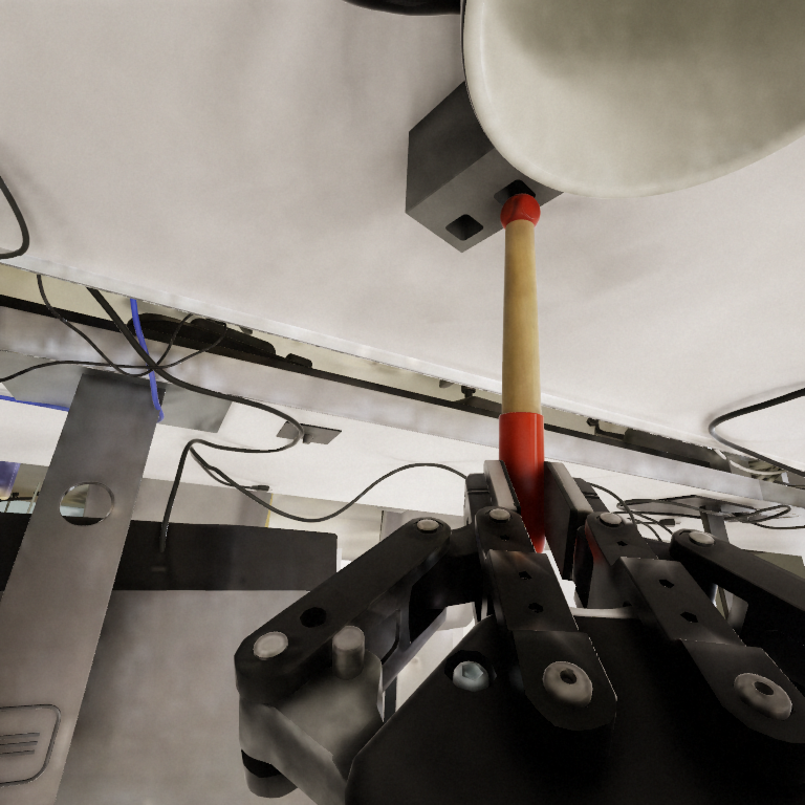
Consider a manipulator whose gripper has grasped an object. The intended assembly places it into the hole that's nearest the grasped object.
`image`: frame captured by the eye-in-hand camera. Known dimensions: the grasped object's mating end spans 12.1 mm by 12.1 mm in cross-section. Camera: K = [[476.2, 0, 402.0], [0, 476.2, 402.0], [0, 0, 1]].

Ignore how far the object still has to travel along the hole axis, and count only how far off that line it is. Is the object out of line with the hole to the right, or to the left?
right
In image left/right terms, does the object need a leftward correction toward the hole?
Yes
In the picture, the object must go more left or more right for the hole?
More left
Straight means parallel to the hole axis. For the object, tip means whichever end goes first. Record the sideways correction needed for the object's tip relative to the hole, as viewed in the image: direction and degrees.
Left, 2.6°
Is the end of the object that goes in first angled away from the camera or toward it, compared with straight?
toward
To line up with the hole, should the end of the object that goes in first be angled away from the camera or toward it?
away
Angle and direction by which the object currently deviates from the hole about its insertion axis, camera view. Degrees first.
13.8° counterclockwise
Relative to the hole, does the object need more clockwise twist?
Yes.
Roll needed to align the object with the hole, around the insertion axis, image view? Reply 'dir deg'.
cw 13.8
